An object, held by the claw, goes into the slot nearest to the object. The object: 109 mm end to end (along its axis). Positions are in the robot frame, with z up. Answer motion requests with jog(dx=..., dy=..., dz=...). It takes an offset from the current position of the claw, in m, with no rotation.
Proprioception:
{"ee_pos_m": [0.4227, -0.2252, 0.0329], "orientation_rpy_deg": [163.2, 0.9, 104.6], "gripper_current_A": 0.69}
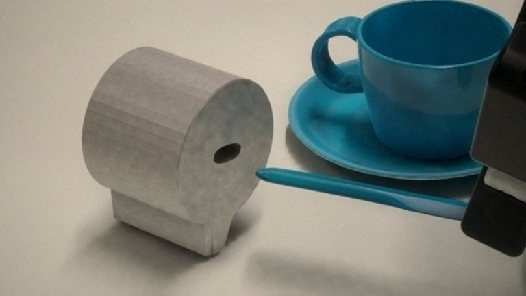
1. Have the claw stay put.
jog(dx=0.0000, dy=0.0000, dz=0.0000)
